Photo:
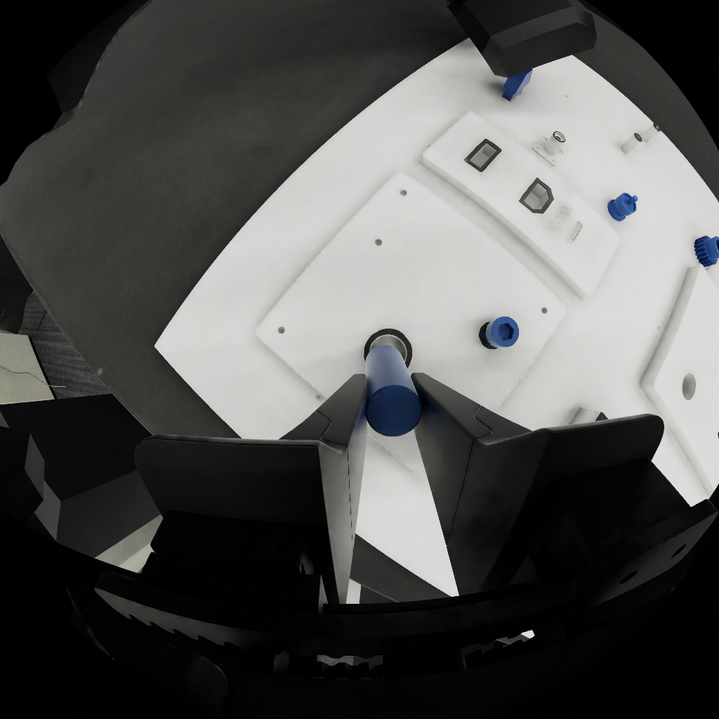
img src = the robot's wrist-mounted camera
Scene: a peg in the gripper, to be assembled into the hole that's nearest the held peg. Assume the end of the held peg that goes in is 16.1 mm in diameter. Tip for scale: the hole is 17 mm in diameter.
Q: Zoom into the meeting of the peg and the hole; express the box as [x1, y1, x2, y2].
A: [310, 270, 450, 410]
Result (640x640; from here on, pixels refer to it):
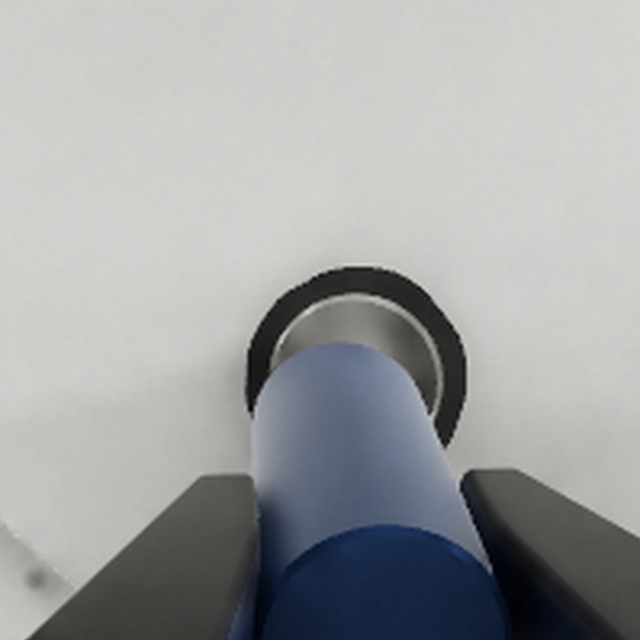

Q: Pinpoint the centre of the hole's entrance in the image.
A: (356, 380)

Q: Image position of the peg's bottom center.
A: (339, 426)

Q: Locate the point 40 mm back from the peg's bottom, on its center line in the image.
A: (371, 587)

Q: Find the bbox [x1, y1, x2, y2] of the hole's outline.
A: [268, 293, 443, 468]

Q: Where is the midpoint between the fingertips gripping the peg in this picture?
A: (337, 538)

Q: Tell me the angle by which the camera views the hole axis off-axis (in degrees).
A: 2°

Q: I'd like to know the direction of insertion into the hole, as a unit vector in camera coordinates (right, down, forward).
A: [0.06, 0.02, 1.00]

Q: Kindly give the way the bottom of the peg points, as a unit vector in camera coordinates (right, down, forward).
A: [0.02, -0.26, 0.97]

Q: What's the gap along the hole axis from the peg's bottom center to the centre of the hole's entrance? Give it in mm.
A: Can't tell exactly when looking along the axis: probably 0 to 14 mm. A look from the side would settle it.

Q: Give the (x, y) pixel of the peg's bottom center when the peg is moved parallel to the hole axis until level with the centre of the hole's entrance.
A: (337, 426)

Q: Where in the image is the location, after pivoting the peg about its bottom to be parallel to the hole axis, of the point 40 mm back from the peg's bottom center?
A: (349, 423)

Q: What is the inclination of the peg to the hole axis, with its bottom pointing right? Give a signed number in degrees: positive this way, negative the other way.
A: -2

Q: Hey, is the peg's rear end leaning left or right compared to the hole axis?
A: right

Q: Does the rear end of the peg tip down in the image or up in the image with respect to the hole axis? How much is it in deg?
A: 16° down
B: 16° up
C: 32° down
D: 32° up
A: A

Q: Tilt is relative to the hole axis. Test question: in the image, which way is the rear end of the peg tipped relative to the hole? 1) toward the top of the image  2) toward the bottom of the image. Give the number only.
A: 2

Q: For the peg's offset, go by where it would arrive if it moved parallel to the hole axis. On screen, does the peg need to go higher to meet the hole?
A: Yes

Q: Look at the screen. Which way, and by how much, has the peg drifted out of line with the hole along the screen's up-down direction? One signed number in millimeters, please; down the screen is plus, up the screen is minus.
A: +4 mm

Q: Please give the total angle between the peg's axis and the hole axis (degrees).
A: 16°
